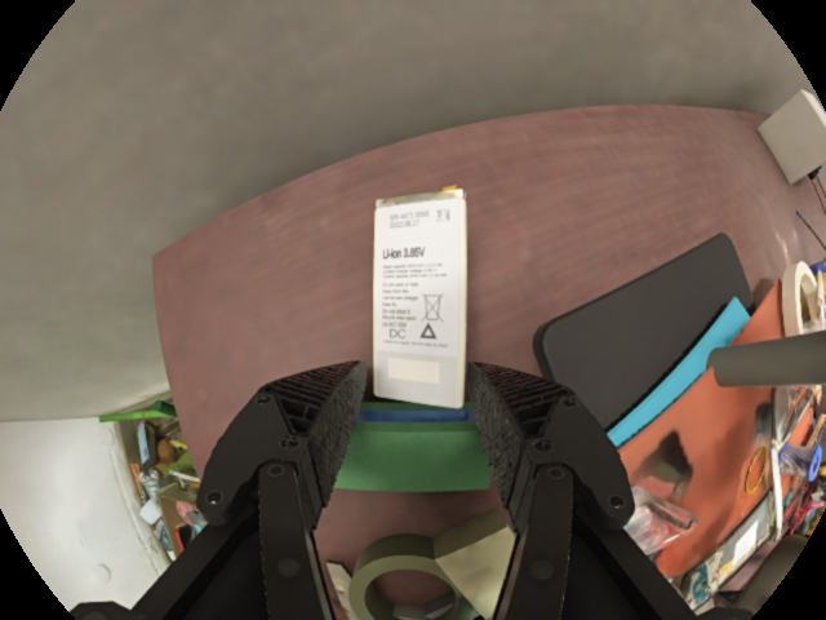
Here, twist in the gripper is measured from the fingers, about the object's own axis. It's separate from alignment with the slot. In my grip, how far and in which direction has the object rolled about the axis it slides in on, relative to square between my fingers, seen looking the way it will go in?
24° clockwise
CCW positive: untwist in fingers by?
+24°
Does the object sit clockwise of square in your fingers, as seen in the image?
Yes
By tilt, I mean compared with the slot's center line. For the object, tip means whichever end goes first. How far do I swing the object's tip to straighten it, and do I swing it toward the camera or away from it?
9°, away from the camera
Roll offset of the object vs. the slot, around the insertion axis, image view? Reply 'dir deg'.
cw 24
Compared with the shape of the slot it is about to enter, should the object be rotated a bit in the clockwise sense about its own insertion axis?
No
